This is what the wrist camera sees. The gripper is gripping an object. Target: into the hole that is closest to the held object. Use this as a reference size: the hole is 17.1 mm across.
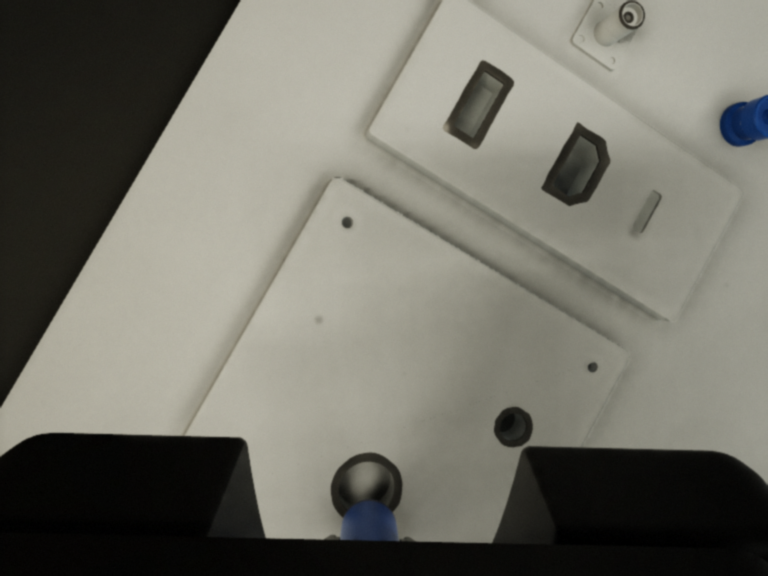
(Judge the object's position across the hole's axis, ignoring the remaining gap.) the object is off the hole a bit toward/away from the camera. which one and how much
away, 8 mm

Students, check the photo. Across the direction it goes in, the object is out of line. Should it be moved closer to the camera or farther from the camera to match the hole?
Closer

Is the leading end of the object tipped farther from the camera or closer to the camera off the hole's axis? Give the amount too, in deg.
farther, 9°

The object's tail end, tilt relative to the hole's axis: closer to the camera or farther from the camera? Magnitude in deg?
closer, 9°

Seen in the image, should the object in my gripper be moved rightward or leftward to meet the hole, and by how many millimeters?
Rightward, 3 mm

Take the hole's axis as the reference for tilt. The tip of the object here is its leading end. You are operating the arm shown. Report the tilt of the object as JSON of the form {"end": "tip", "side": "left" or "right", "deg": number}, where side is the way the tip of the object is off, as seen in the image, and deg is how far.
{"end": "tip", "side": "right", "deg": 6}

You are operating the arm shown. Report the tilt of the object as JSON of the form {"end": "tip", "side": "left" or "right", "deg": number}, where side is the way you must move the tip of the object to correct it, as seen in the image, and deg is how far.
{"end": "tip", "side": "left", "deg": 6}

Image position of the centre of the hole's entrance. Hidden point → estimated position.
(367, 489)

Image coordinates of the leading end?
(369, 526)

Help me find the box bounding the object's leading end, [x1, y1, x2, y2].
[341, 498, 396, 554]

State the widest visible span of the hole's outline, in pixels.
58 px

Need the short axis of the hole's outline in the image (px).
54 px

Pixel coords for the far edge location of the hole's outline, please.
(375, 515)

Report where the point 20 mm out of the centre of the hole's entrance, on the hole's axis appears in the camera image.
(377, 518)

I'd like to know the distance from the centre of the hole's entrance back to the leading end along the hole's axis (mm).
5 mm

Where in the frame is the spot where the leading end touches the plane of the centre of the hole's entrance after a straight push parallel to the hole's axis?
(366, 518)
